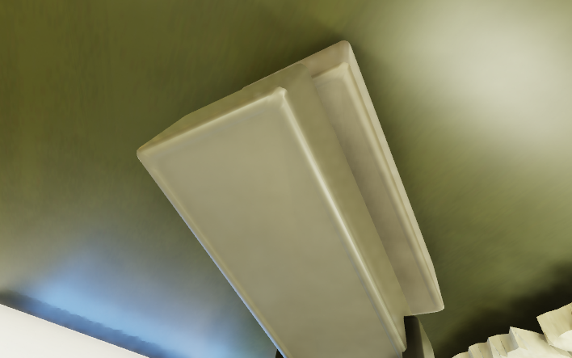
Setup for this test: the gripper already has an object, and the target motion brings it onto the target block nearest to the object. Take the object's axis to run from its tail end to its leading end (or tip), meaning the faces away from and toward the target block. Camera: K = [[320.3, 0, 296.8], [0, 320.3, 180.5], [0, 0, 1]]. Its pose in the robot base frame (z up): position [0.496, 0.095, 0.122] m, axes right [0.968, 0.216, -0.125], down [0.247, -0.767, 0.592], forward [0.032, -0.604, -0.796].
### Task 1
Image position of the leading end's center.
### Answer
(319, 243)
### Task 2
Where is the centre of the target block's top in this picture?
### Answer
(351, 232)
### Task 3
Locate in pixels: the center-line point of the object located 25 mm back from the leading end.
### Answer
(309, 295)
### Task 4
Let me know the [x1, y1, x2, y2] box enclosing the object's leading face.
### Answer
[181, 59, 423, 348]
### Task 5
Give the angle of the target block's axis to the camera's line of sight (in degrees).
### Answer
45°
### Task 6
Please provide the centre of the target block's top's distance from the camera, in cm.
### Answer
13.3 cm
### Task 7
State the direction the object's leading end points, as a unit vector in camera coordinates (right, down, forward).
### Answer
[0.19, -0.51, 0.84]
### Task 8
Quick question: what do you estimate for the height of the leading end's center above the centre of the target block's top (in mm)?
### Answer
7.5 mm
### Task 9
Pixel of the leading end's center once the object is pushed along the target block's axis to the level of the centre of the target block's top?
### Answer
(320, 229)
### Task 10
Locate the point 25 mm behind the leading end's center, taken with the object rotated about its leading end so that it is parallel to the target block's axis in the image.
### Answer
(313, 300)
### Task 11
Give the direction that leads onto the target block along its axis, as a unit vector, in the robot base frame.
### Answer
[0.00, 0.00, -1.00]
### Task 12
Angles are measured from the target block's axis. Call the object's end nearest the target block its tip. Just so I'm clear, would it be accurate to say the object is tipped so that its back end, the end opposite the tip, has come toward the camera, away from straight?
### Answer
Yes
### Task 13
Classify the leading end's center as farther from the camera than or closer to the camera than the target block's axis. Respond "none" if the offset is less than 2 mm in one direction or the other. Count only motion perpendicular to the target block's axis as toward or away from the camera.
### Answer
none
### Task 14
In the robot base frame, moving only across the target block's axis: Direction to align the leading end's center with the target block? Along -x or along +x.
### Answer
+x
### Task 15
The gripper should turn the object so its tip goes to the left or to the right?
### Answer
So the tip goes to the left.
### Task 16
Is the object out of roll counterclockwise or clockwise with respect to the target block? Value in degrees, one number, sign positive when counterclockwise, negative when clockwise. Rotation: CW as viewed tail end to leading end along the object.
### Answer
0
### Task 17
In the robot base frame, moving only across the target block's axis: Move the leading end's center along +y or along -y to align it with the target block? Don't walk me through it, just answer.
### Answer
+y
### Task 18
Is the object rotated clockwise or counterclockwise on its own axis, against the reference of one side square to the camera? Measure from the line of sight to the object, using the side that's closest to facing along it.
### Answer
Counterclockwise
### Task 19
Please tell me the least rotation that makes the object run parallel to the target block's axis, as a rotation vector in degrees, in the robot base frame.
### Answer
[5, 5, 0]
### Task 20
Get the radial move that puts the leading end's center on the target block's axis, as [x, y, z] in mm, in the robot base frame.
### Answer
[12.3, 2.5, 0.0]
